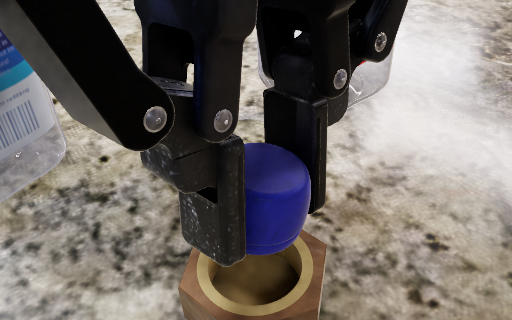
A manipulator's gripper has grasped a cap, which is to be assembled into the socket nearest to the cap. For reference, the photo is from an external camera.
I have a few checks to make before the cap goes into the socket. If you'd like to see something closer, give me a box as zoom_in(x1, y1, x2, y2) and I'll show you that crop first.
zoom_in(110, 80, 350, 320)
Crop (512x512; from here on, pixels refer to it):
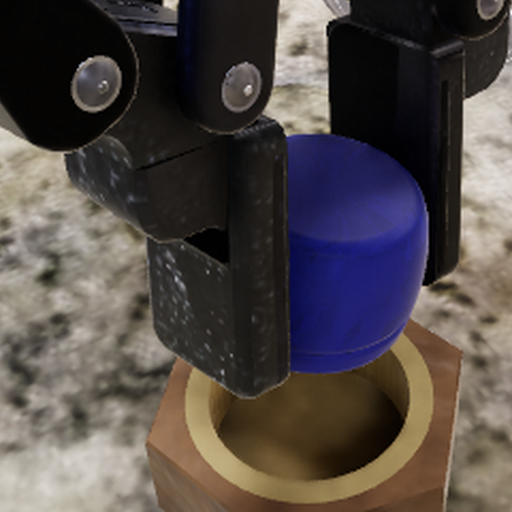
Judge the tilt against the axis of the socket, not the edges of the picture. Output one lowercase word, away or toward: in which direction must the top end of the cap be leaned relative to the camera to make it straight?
toward
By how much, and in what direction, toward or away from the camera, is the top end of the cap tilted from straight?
4° away from the camera
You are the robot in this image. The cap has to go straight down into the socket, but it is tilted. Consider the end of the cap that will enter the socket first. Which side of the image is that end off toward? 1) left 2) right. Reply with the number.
1
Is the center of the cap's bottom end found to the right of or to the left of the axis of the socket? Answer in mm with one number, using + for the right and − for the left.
+0.2
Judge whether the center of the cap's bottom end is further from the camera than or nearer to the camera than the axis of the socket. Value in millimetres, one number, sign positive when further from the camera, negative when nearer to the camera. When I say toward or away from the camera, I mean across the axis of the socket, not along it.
-1.7
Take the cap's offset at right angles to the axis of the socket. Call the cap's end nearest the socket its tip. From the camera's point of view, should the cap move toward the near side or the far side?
Toward the far side.
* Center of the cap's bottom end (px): (304, 302)
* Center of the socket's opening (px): (308, 393)
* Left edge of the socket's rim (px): (207, 399)
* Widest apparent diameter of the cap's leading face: 203 px
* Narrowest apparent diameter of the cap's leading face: 142 px
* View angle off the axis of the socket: 37°
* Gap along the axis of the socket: 24.0 mm
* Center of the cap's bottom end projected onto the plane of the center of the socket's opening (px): (310, 402)
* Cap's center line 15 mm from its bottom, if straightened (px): (300, 230)
